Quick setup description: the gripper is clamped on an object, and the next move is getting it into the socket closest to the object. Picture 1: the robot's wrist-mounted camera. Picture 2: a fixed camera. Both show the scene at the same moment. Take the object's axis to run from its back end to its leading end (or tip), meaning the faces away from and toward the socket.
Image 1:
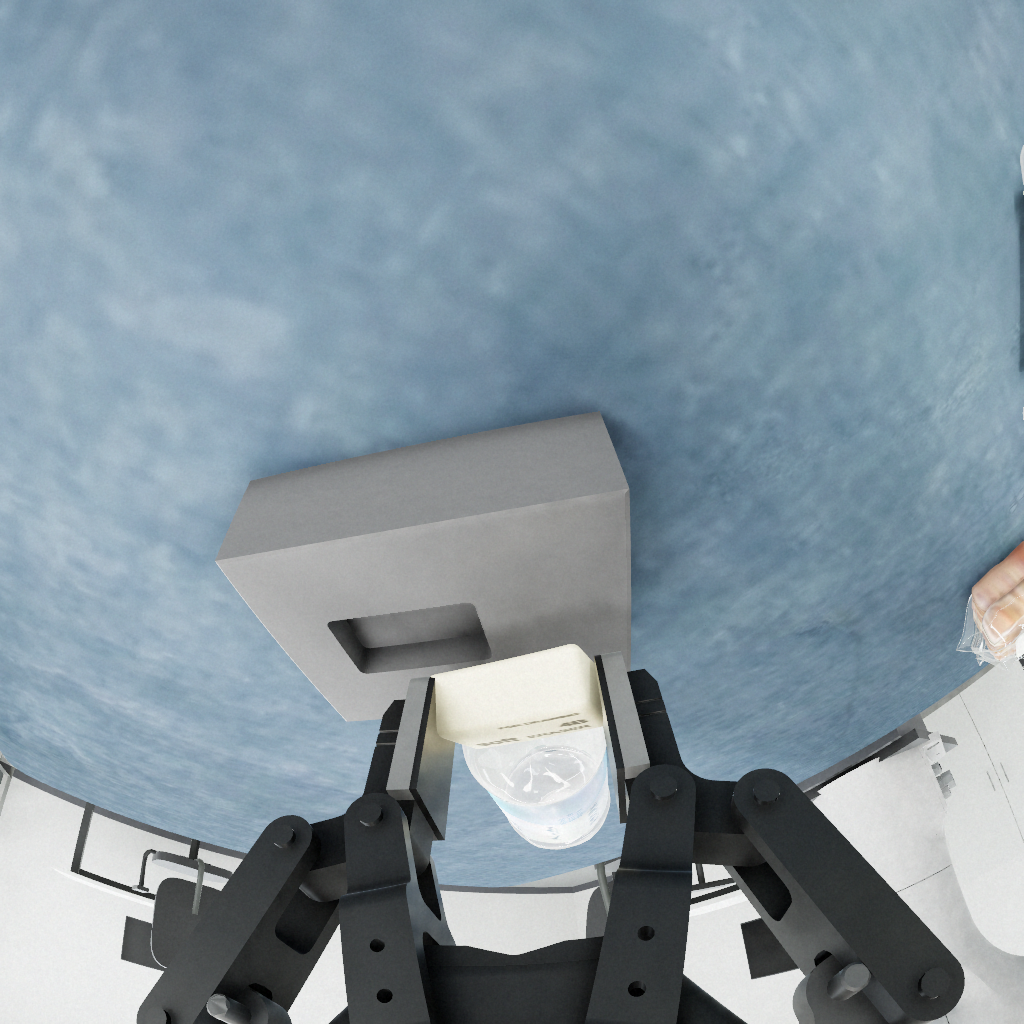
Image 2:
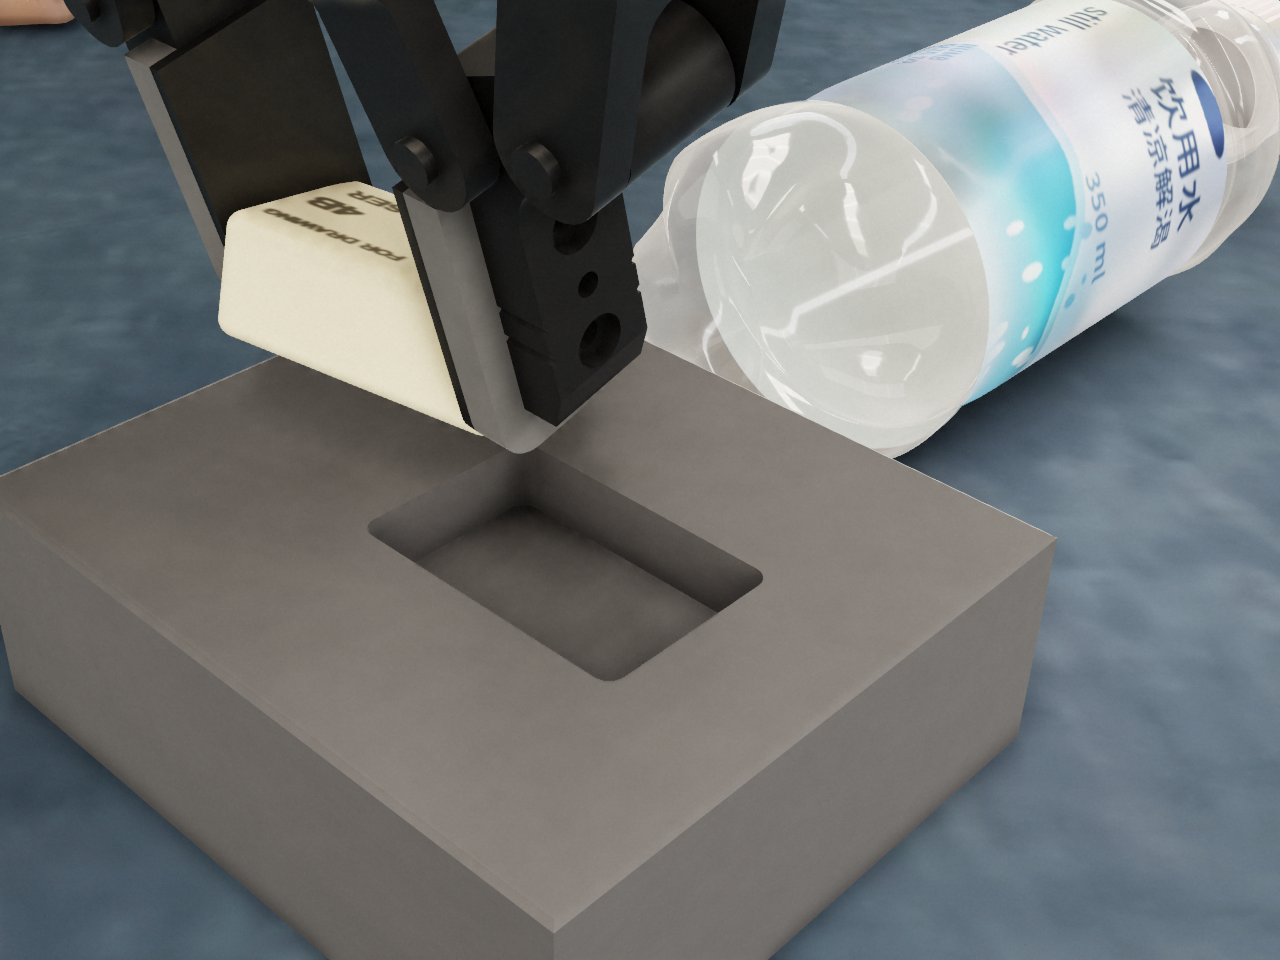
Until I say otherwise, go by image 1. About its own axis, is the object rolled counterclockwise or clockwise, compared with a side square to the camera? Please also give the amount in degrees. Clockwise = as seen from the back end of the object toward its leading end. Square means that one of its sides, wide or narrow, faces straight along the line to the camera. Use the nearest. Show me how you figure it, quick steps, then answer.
Across its leading end, its midline runs from [449, 686] to [591, 655]
Square to the camera, that would run from [440, 679] to [593, 664]
So it's rolled about 21° counterclockwise
Answer: counterclockwise, 21 deg

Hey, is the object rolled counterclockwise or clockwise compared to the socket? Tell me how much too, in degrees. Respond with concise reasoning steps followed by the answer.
Across its leading end, its midline runs from [449, 686] to [591, 655]
Matched to the socket, that would run from [442, 681] to [593, 661]
So it's rolled about 14° counterclockwise
Answer: counterclockwise, 14 deg

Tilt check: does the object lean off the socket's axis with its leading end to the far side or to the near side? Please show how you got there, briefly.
If it were straight, the object would be seen about 59° from end-on
It's seen about 71° from end-on
Its back end leans 71 - 59 = 12° to the far side, so its leading end points to the near side
Answer: near side

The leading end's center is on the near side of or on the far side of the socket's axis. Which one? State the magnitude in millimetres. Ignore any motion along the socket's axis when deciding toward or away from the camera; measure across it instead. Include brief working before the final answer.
Image 1: leading end at [517, 672], socket at [411, 642]
Image 2: leading end at [405, 360], socket at [562, 551]
Let g be the gap along the axis, d the offset away from image 1's camera, and s the offset to the right in image 1
s ≈ 28.2 mm
In image 1 it looks 6.4 mm out along the axis: 0.82 g + 0.56 d - 0.06 s = 6.4
In image 2 it looks -19.5 mm across the axis (right is positive): 0.85 d - 0.53 s = -19.5
Solving: g = 13.5 mm, d = -5.4 mm
Answer: near side, 5.4 mm

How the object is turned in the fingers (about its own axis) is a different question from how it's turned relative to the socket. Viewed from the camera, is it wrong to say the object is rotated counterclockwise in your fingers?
No

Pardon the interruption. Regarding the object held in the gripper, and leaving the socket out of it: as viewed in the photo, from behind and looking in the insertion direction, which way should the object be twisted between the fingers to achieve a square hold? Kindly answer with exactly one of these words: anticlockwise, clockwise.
clockwise

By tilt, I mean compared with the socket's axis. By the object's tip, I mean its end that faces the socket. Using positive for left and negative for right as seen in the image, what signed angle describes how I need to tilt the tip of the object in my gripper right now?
-2°

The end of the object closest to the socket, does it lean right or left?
It leans left.
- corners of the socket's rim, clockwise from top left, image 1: [324, 622], [472, 601], [493, 658], [362, 674]
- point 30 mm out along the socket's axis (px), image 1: [406, 739]
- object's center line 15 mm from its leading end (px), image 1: [522, 728]
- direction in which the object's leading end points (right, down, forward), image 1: [-0.09, -0.81, 0.59]
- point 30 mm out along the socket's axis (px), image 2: [563, 330]
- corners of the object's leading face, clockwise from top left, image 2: [210, 333], [337, 289], [593, 386], [486, 445]
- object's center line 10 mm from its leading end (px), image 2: [416, 285]
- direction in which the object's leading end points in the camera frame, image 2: [-0.19, 0.89, 0.42]
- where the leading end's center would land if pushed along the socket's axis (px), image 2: [410, 453]
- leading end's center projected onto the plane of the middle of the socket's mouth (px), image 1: [513, 630]

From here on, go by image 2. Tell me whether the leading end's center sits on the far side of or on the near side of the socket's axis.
far side
